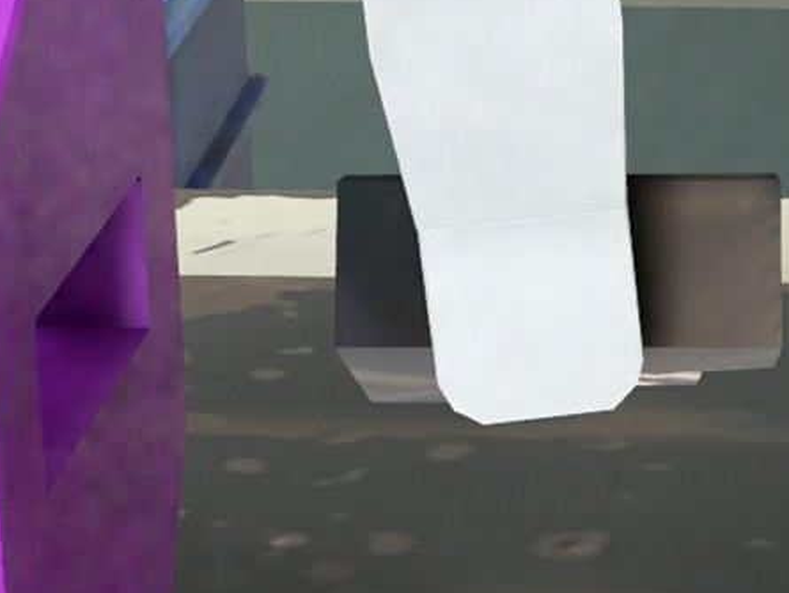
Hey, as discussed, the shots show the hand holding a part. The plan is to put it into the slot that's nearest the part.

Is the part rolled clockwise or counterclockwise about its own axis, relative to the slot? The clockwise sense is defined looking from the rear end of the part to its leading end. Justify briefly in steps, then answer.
Across its leading end, its midline runs from (354, 376) to (356, 215)
Matched to the slot, that would run from (357, 372) to (353, 217)
So it's rolled about 25° clockwise
Final answer: clockwise
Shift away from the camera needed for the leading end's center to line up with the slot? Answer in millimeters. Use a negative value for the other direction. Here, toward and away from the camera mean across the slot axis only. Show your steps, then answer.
Leading end at (355, 295), slot at (96, 324)
Gap along the axis ≈ 25.7 mm
Pushed straight in, it lands at (99, 295)
Its miss has a component of 2.5 px away from the camera
Scale that way ≈ 2.16 px/mm
Offset = 2.5 / 2.16 = 1.2 mm
Final answer: -1.2
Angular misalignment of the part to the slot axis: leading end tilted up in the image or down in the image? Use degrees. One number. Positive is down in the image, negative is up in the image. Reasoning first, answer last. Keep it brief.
Leading end at (355, 295)
30 mm back along its center line: (661, 296)
If it were straight, that would be at (661, 296)
The difference has a component of 0.1 px up in the image
At about 10.28 px/mm, that's 0.1 / 10.28 = 0.0 mm
Its rear end leans asin(0.0 / 30) = 0° that way
Final answer: 0
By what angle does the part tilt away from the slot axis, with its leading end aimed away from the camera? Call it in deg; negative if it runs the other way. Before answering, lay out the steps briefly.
If it were straight, the part would be seen about 82° from end-on
It's seen about 86° from end-on
Its rear end leans 86 - 82 = 4° away from the camera, so its leading end points toward the camera
Final answer: -4
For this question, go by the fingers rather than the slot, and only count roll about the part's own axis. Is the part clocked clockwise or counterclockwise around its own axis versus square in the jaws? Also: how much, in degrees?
clockwise, 20°
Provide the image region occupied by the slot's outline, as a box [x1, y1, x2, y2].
[34, 173, 150, 495]
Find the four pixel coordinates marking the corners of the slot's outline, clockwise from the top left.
(140, 173), (150, 327), (46, 495), (34, 320)
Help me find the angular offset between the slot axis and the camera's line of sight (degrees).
78°
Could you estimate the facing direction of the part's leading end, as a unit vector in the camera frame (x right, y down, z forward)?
[-1.00, 0.00, 0.08]
